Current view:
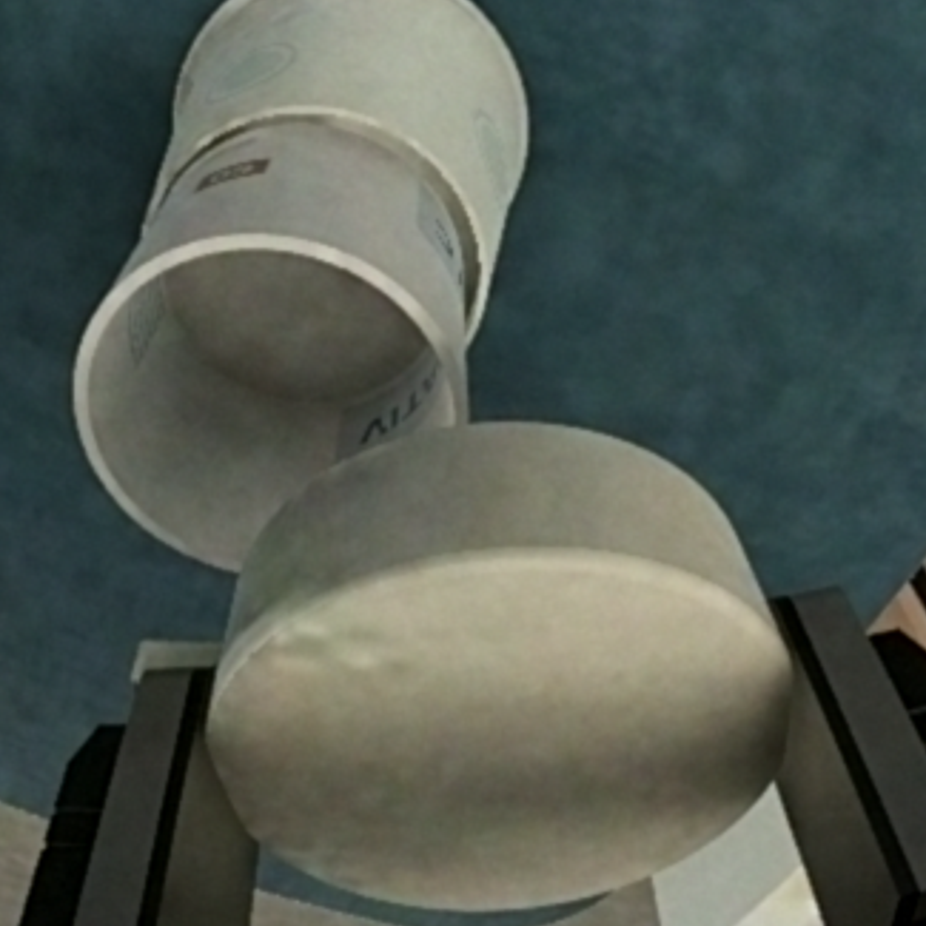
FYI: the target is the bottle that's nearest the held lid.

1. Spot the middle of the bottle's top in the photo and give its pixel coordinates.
(267, 422)
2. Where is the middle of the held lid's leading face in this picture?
(493, 626)
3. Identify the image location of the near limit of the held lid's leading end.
(530, 419)
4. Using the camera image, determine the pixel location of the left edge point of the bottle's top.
(72, 400)
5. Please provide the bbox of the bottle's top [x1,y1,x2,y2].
[73, 235, 468, 577]
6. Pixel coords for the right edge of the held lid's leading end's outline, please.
(736, 628)
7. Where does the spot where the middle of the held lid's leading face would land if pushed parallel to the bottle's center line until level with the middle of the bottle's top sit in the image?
(482, 482)
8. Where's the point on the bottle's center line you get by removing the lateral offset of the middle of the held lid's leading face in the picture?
(232, 560)
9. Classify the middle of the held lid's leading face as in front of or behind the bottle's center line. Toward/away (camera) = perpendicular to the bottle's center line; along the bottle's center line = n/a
Behind
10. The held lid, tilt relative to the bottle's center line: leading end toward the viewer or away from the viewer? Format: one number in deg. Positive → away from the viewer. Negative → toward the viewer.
-3.7
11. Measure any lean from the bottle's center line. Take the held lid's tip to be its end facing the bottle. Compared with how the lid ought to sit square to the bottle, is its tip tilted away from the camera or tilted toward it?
Toward it
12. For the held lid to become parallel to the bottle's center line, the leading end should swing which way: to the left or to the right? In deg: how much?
Right, 1.8°
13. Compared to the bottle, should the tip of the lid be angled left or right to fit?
Right.
